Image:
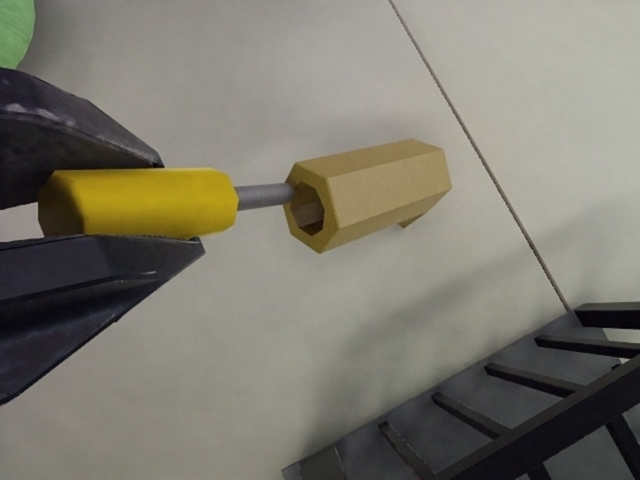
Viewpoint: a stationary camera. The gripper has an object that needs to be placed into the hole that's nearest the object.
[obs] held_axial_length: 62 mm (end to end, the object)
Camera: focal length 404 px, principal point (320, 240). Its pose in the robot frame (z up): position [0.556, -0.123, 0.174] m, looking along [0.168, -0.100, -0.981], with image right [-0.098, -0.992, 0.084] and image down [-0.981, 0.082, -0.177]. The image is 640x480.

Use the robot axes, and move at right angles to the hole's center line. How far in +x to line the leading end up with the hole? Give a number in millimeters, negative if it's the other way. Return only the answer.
-5.6

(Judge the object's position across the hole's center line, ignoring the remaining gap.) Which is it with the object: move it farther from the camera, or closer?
Move it closer to the camera, 1.7 mm.

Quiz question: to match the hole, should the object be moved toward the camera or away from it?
Toward it

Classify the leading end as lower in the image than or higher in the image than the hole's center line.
Higher

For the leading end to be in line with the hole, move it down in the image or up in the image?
Down

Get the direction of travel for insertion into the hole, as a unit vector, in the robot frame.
[0.30, -0.83, -0.47]

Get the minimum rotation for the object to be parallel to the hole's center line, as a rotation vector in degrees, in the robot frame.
[-19, -6, -1]

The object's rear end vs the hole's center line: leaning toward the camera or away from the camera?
Toward

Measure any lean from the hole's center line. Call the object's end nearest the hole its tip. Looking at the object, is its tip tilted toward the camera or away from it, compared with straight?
away

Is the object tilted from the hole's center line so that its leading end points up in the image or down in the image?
Down

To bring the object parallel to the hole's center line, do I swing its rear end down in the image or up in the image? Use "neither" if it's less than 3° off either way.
Down

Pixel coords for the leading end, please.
(290, 192)

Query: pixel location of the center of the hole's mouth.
(306, 209)

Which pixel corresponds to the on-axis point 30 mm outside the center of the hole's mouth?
(211, 237)

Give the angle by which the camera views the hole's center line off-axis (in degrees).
54°

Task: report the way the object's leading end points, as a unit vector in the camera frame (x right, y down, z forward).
[0.53, -0.16, 0.83]

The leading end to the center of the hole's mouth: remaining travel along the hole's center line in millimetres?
2.7 mm

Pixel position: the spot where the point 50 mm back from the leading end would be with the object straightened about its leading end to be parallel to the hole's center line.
(101, 241)

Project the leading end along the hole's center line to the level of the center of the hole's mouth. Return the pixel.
(297, 190)

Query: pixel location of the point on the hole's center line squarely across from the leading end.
(299, 211)

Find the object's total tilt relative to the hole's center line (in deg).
20°
